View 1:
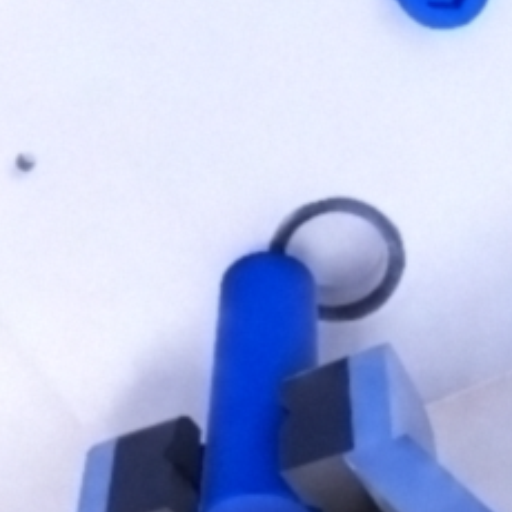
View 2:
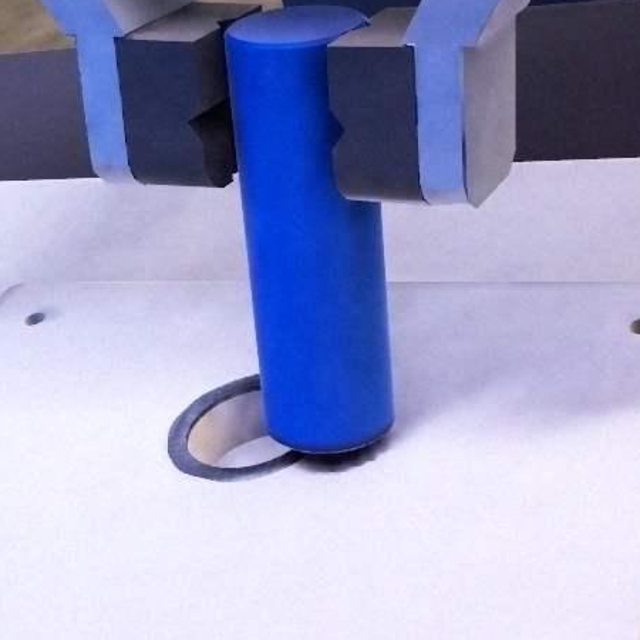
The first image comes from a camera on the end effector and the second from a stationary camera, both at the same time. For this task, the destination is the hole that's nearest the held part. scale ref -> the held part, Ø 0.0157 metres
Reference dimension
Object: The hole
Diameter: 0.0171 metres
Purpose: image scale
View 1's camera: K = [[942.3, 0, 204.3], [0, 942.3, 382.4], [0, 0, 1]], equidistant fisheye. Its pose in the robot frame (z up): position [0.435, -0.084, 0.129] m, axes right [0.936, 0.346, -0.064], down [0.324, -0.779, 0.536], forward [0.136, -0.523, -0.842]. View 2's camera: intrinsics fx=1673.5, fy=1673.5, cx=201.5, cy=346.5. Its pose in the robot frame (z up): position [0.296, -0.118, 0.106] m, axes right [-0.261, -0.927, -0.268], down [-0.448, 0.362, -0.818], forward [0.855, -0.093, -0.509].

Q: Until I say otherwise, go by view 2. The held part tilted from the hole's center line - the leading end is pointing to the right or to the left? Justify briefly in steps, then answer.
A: Leading end at [330, 423]
30 mm back along its center line: [310, 190]
If it were straight, that would be at [268, 209]
The difference has a component of 46.1 px to the right
At about 8.94 px/mm, that's 46.1 / 8.94 = 5.2 mm
Its tail end leans asin(5.2 / 30) = 10° that way, so its leading end points to the left
Answer: left

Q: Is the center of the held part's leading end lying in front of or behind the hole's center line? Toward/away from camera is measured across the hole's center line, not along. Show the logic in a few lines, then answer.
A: View 2: leading end at [330, 423], hole at [251, 424]
View 1: leading end at [268, 288], hole at [336, 260]
Let g be the gap along the axis, d the offset away from view 2's camera, and s the offset to the right in view 2
s ≈ 9.3 mm
In view 2 it looks -2.7 mm out along the axis: 0.83 g + 0.55 d - 0.01 s = -2.7
In view 1 it looks -11.6 mm across the axis (right is positive): 0.77 d - 0.64 s = -11.6
Solving: g = 1.7 mm, d = -7.3 mm
Answer: in front

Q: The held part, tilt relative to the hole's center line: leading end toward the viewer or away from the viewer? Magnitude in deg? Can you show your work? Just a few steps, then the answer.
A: If it were straight, the held part would be seen about 56° from end-on
It's seen about 61° from end-on
Its tail end leans 61 - 56 = 5° away from the viewer, so its leading end points toward the viewer
Answer: 5° toward

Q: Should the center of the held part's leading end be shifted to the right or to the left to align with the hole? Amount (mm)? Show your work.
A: Leading end at [330, 423], hole at [251, 424]
Gap along the axis ≈ 1.9 mm
Pushed straight in, it lands at [333, 435]
Its miss has a component of 75.3 px to the right
Scale that way ≈ 8.13 px/mm
Offset = 75.3 / 8.13 = 9.3 mm
Answer: 9.3 mm left

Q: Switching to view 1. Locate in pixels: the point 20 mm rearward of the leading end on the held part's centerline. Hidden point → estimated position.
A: [265, 372]

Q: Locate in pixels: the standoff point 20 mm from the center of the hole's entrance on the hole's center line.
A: [344, 319]

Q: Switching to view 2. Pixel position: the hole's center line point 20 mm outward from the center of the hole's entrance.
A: [209, 291]

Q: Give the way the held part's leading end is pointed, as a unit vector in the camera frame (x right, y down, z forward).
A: [0.11, 0.90, 0.43]

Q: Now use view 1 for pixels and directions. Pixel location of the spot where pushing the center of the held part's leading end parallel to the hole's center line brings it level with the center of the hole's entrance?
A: [268, 283]
